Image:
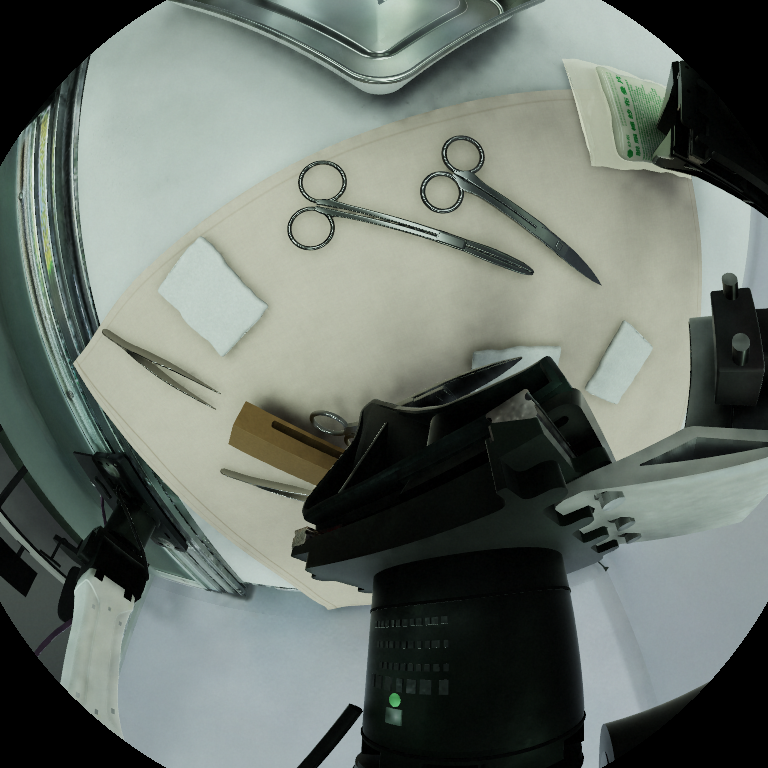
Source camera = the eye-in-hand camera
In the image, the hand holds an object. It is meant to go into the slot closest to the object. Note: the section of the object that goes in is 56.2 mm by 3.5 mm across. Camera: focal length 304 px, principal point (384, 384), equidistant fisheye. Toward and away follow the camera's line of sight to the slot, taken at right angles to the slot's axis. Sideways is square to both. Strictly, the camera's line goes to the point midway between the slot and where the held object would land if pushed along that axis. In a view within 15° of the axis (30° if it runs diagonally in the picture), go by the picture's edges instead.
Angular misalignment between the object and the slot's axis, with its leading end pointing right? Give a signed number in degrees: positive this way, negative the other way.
-11
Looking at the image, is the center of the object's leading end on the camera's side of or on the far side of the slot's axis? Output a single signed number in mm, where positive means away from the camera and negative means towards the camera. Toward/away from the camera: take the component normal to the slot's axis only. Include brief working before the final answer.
Leading end at (336, 438), slot at (310, 441)
Gap along the axis ≈ 5.7 mm
Pushed straight in, it lands at (332, 441)
Its miss has a component of 16.4 px away from the camera
Scale that way ≈ 1.22 px/mm
Offset = 16.4 / 1.22 = 13.4 mm
Final answer: 13.4
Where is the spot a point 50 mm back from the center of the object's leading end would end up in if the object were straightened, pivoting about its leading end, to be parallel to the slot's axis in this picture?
(370, 406)
